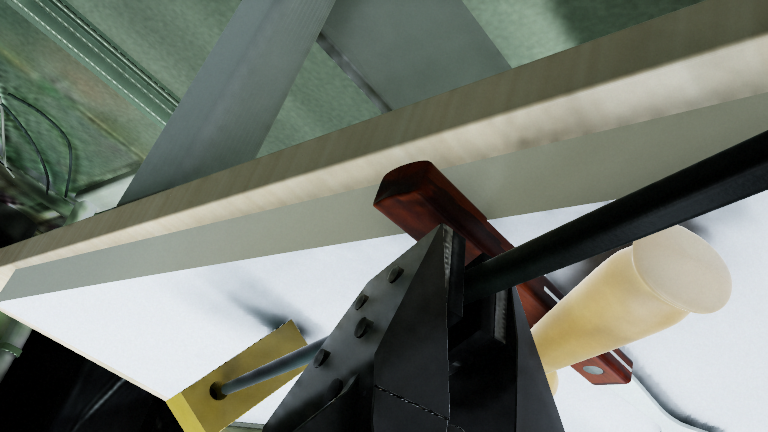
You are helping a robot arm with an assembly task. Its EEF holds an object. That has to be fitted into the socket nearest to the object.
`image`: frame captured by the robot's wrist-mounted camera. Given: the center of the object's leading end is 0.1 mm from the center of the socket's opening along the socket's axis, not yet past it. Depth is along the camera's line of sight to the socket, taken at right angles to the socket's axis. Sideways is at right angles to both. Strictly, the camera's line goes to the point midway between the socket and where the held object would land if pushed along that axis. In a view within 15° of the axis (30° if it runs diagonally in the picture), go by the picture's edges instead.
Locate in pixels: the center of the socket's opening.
(219, 390)
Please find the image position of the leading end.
(225, 389)
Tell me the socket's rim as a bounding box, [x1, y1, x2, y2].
[209, 380, 228, 400]
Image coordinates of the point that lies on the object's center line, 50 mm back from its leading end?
(287, 363)
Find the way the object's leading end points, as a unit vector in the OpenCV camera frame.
[-0.53, 0.34, 0.78]
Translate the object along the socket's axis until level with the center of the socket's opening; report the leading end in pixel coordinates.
(225, 389)
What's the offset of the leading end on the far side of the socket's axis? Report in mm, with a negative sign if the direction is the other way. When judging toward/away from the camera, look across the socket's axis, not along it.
2
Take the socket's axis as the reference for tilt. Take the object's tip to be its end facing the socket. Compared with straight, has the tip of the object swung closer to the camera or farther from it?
closer
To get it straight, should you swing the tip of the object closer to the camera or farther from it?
farther
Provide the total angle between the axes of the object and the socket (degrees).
4.3°
